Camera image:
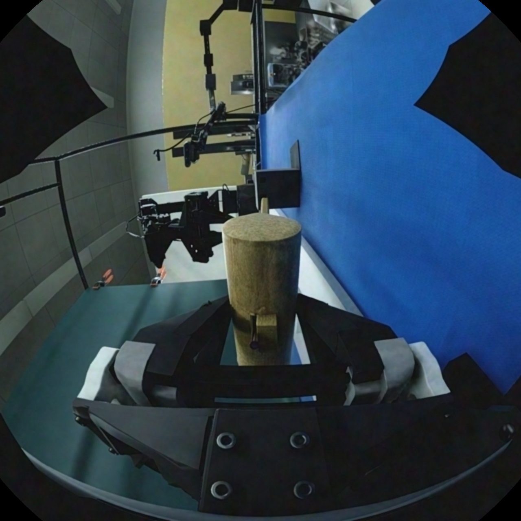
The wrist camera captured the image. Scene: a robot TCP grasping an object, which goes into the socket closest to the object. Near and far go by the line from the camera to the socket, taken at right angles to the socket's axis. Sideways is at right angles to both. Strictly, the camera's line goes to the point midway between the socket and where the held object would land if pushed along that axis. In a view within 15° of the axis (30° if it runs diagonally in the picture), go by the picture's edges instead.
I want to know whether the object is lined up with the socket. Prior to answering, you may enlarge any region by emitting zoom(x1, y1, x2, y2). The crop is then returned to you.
zoom(210, 150, 310, 250)
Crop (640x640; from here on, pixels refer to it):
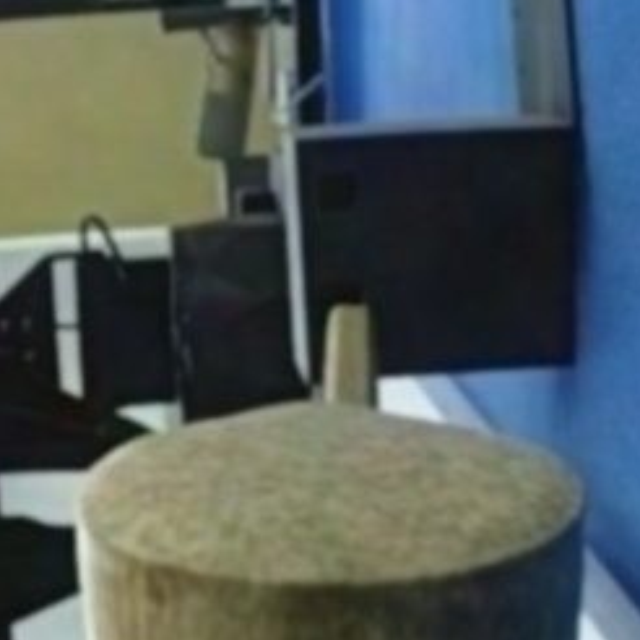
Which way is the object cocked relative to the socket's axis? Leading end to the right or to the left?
right
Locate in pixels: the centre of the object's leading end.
(354, 334)
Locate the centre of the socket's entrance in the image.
(343, 314)
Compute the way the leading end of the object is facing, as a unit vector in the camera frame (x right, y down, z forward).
[0.02, -0.48, 0.88]
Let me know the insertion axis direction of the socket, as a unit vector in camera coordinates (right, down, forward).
[-0.12, -0.46, 0.88]
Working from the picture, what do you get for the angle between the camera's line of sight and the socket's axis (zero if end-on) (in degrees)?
15°
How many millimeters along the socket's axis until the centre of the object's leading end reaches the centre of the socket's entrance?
Hard to tell at this size: roughly 8 to 51 mm. A closer look would help.
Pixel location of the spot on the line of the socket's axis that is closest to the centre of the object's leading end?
(353, 331)
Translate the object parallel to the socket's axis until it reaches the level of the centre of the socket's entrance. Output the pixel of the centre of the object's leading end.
(344, 317)
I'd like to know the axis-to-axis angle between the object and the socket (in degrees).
8°
